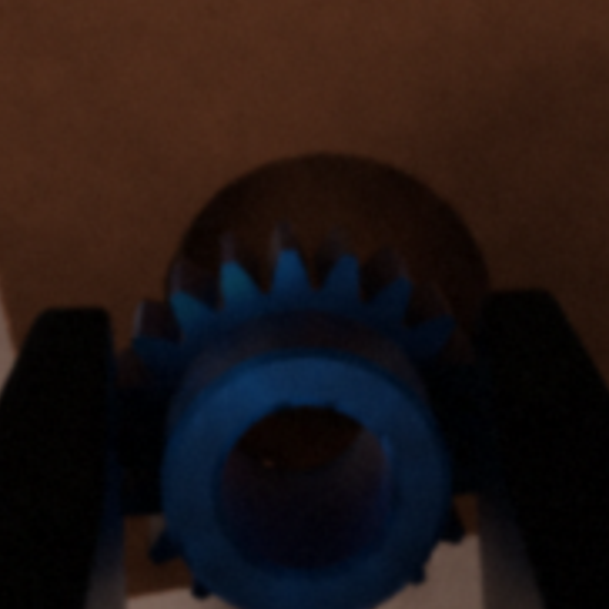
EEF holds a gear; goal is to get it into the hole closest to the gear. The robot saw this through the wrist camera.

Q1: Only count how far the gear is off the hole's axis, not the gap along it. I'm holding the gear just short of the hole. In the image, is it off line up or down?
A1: up

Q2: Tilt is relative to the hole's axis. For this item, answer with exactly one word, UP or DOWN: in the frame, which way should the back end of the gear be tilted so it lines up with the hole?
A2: DOWN

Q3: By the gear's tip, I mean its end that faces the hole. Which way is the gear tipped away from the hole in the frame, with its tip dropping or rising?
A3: dropping

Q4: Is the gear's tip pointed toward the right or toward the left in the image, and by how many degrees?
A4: Toward the left, 6°
